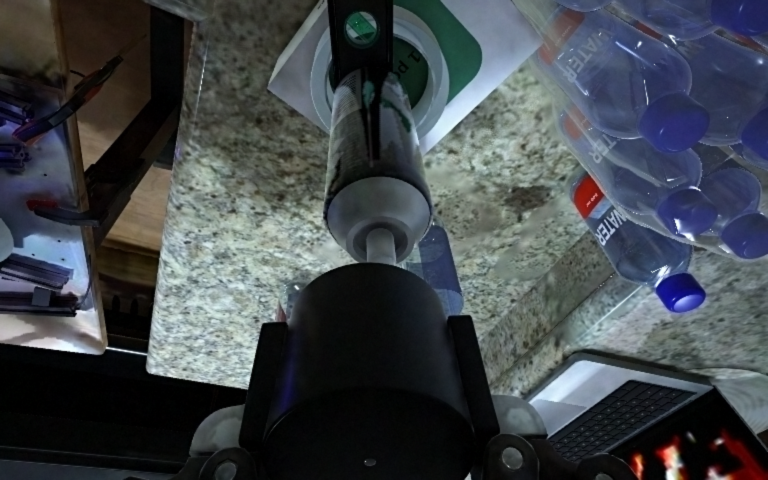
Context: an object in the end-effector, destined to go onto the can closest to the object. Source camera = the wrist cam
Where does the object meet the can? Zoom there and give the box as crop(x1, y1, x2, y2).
crop(190, 160, 470, 440)
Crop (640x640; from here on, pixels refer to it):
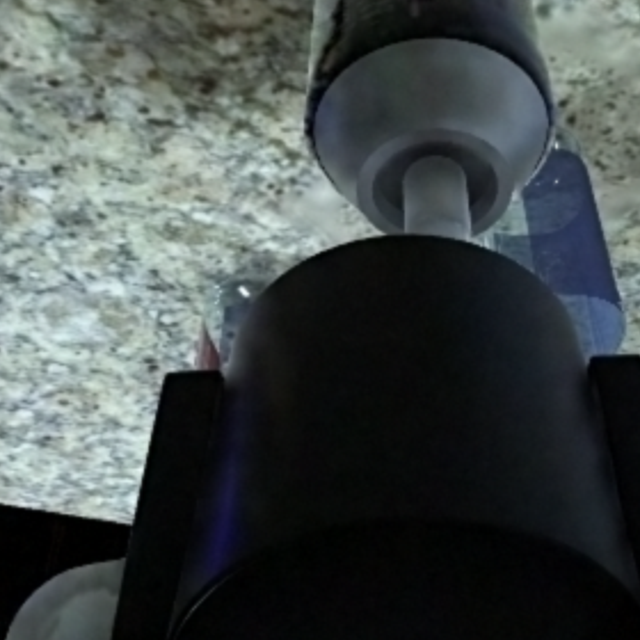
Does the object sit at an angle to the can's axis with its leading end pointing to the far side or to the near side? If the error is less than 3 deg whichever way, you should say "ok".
Far side
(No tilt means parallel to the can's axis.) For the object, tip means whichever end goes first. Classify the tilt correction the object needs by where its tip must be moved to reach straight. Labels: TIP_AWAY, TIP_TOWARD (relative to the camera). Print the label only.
TIP_TOWARD
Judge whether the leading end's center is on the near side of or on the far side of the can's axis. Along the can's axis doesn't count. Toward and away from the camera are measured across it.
Near side
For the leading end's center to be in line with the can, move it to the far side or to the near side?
Far side
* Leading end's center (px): (407, 380)
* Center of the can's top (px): (438, 242)
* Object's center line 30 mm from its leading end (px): (410, 550)
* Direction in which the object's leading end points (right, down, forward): [-0.04, -0.50, 0.86]
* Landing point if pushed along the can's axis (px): (402, 210)
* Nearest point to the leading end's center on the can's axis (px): (450, 412)
